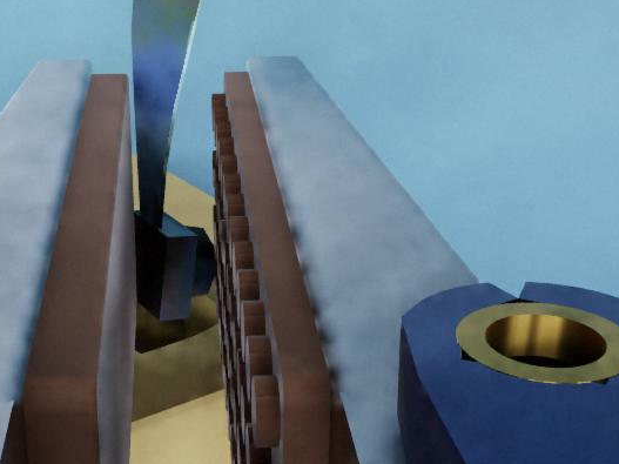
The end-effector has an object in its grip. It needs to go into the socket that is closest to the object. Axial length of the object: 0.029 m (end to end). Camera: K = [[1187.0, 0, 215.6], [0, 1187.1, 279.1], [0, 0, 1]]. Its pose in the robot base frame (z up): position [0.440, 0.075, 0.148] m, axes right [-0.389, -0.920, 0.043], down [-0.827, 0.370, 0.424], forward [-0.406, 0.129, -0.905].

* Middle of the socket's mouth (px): (152, 313)
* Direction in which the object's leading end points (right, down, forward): [-0.09, 0.93, 0.36]
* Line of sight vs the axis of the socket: 64°
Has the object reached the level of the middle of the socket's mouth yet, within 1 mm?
No
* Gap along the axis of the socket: 4 mm
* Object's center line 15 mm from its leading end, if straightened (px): (149, 140)
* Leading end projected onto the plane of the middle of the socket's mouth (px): (174, 348)
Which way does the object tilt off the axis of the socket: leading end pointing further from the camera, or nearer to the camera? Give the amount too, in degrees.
3° nearer
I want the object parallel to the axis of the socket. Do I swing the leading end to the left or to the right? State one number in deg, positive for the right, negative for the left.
11
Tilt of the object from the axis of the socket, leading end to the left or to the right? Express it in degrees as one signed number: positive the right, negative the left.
-11
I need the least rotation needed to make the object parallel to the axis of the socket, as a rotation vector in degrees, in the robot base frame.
[-1, -3, 10]
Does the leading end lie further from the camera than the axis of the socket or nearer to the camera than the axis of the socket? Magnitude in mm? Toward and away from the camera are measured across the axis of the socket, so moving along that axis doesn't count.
7 mm nearer
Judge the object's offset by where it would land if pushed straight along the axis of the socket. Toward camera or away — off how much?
7 mm toward the camera.
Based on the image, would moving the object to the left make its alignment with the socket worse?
No
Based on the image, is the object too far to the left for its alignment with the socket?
No
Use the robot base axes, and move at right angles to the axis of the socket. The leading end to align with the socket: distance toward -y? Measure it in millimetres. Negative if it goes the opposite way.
-2
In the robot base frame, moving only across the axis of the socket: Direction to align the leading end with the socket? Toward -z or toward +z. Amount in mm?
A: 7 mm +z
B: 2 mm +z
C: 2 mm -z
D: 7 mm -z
D
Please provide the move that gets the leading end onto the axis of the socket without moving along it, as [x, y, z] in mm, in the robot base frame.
[0.6, 1.9, -7.4]
